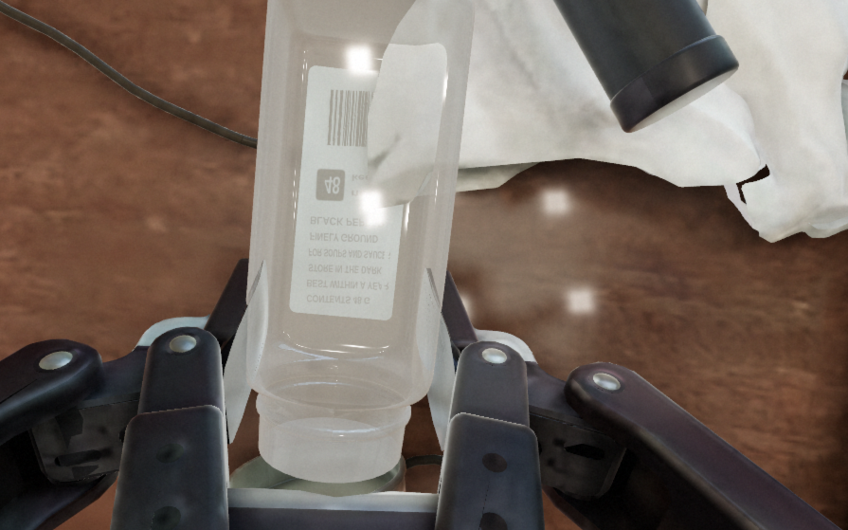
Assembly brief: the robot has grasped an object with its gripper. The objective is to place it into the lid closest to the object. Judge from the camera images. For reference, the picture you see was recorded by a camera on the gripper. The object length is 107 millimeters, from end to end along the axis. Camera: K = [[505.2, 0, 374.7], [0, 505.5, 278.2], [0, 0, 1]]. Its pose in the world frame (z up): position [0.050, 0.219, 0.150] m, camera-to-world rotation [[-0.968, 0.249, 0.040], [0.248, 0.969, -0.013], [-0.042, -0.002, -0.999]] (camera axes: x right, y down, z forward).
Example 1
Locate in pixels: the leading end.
(330, 447)

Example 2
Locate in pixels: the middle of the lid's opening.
(316, 470)

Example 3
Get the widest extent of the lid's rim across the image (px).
172

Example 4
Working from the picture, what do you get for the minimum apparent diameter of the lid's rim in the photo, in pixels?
62

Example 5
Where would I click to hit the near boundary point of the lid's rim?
(318, 507)

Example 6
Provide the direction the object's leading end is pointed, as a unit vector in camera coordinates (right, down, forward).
[-0.10, 0.99, 0.11]

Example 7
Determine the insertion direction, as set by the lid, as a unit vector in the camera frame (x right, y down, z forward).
[0.09, 1.00, 0.00]

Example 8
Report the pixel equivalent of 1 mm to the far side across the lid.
1.5

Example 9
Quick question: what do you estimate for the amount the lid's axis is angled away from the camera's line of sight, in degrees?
69.9

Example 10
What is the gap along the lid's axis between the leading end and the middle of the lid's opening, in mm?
5

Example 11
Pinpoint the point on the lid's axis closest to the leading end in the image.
(314, 451)

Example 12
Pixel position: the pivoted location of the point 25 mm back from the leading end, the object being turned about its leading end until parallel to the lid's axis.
(322, 350)

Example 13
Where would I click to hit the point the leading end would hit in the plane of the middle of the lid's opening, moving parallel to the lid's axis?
(332, 465)

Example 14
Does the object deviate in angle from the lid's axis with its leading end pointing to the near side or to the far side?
Far side

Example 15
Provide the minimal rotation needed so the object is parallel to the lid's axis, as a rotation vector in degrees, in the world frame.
[5, -1, 11]

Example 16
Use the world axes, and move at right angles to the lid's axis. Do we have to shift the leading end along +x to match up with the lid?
Yes

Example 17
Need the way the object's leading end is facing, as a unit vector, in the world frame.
[0.35, 0.93, -0.10]

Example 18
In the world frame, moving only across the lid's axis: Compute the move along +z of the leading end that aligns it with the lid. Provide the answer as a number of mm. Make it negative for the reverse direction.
+3

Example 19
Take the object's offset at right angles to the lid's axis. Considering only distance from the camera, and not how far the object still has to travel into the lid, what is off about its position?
It is too far from the camera

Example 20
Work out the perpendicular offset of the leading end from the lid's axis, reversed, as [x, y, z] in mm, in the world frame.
[3.6, -0.6, 2.6]
